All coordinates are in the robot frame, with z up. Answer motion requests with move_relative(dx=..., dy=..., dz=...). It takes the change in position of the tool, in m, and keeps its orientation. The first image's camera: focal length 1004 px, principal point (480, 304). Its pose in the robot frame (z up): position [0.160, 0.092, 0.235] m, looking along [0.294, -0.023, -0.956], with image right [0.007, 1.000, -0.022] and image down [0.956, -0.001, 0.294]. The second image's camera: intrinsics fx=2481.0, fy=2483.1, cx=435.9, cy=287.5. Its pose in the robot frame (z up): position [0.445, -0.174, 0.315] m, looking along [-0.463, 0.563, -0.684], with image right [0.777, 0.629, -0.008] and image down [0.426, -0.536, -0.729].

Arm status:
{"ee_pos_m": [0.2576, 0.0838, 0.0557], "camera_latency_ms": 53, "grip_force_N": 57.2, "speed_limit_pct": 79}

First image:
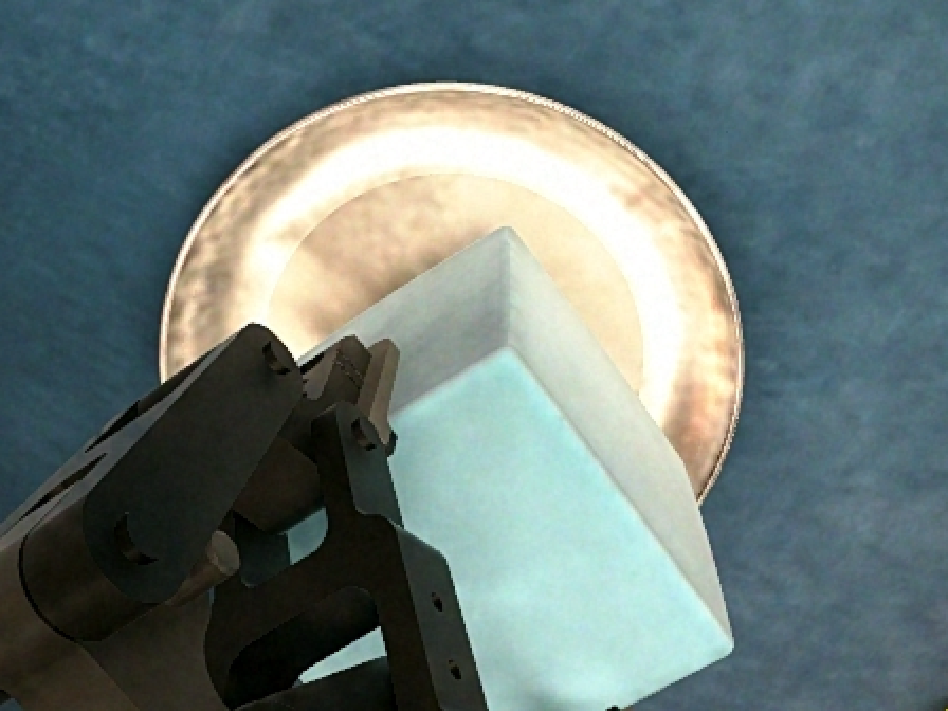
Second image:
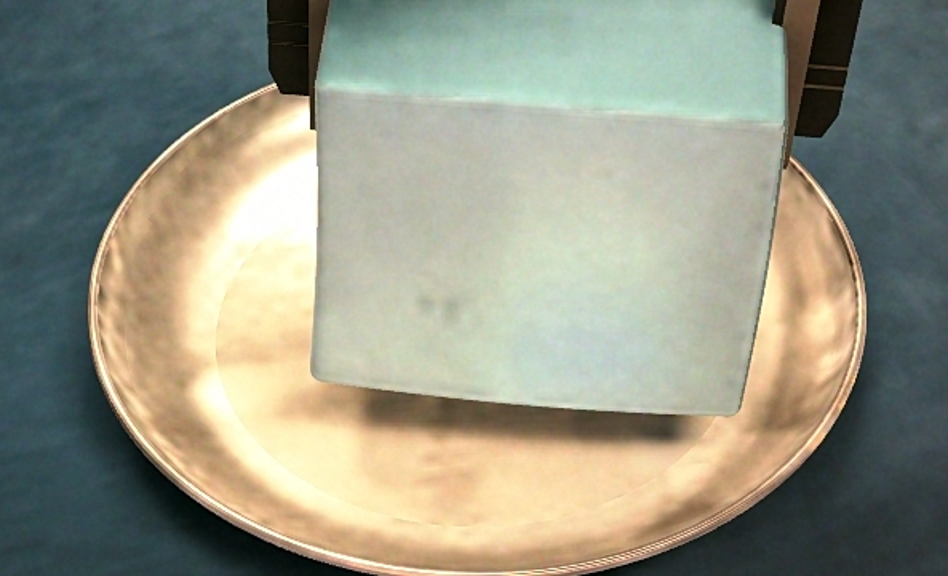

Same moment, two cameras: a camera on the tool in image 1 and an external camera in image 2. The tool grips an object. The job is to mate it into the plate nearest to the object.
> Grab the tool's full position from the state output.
[0.2576, 0.0838, 0.0557]
